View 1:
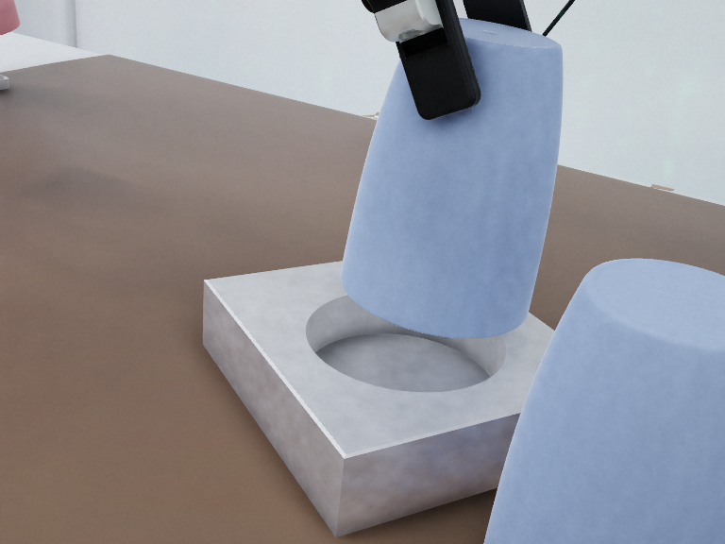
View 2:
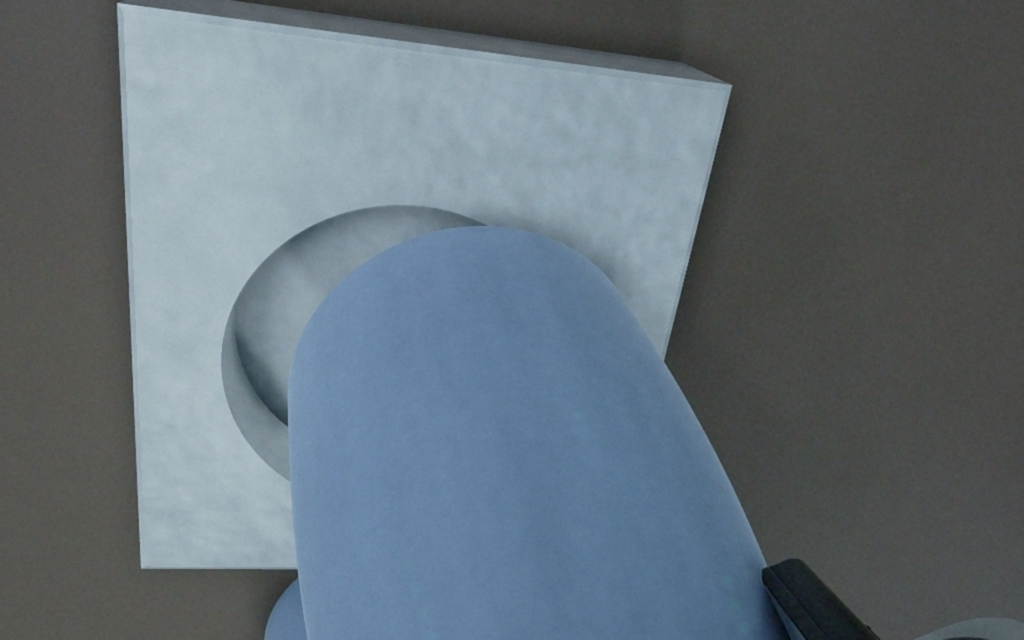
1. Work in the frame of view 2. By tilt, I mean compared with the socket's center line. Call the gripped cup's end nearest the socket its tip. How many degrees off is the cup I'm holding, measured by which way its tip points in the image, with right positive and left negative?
-2.7°

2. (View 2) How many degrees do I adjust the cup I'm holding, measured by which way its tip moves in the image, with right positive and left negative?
2.7°

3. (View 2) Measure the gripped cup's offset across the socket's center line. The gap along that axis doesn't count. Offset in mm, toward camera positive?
1 mm

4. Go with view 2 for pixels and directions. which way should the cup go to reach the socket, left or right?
left

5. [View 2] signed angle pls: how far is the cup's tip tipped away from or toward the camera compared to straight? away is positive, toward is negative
-2.4°
